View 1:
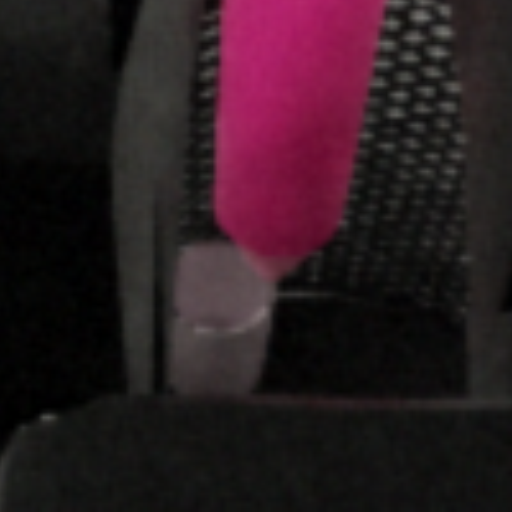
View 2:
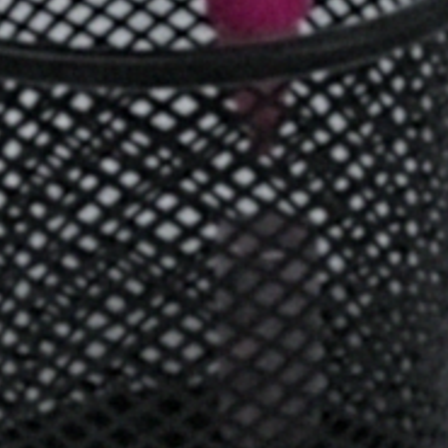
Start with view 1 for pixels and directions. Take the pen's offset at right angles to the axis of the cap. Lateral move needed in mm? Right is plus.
-6.7 mm
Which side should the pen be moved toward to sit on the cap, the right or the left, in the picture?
left
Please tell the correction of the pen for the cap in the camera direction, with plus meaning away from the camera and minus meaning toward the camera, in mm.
+4.1 mm
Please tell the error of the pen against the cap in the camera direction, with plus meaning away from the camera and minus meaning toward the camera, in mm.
-4.1 mm
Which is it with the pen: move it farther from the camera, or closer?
Move it farther from the camera, 4.1 mm.
